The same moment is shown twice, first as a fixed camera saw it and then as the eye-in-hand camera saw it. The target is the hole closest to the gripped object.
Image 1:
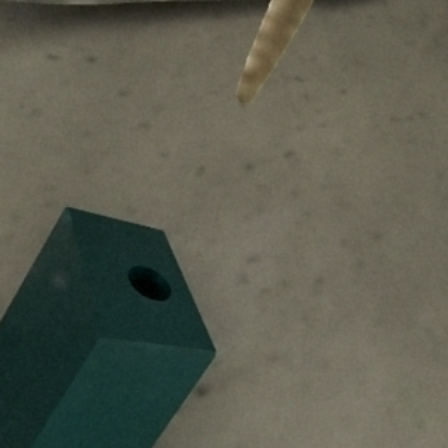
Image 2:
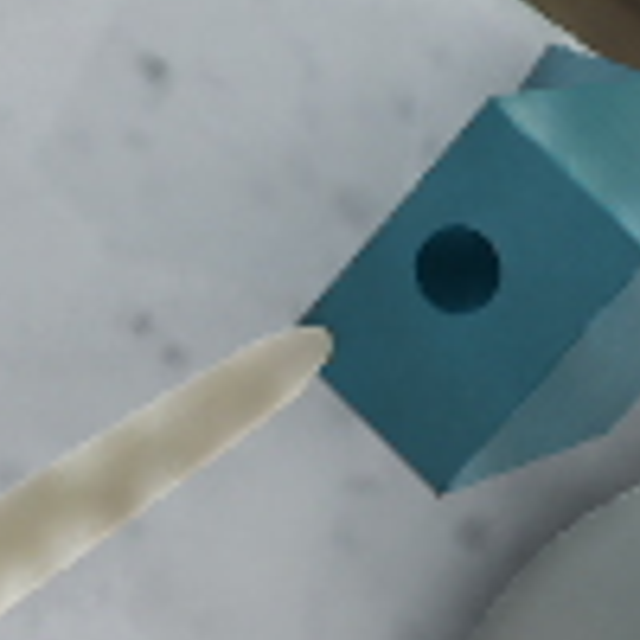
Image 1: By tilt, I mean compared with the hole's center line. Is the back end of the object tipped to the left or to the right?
left
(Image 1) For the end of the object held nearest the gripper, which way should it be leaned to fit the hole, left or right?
right
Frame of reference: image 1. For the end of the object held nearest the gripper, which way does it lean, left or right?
left
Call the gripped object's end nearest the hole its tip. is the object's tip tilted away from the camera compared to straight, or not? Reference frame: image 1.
yes
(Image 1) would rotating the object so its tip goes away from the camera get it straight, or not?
no
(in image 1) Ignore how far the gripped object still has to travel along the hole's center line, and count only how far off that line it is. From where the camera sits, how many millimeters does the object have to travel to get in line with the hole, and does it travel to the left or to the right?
3.0 mm, to the right
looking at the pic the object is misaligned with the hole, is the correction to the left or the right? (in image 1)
to the right
